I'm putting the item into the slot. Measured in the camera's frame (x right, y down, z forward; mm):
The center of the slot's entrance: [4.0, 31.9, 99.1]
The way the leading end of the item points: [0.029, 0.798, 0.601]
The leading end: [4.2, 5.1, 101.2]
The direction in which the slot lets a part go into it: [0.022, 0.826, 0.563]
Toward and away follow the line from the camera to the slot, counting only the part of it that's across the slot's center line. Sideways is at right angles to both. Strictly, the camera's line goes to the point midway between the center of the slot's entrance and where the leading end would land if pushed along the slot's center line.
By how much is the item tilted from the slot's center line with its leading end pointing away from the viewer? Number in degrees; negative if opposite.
3
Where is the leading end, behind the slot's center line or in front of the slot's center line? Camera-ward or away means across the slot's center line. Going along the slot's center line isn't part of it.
behind
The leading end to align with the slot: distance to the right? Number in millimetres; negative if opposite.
-0.1
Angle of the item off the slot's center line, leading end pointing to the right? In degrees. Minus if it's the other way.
0
